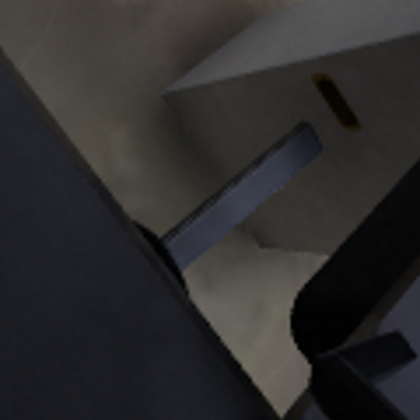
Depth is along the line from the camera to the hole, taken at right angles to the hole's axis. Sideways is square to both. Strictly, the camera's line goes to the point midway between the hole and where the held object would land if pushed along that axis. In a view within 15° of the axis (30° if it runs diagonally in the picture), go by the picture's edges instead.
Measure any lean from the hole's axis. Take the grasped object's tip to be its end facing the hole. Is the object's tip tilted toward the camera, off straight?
Yes.
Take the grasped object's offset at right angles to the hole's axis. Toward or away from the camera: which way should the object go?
Toward the camera
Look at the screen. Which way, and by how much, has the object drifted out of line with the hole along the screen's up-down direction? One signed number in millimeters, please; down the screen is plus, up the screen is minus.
+1.5 mm
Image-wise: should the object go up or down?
Up
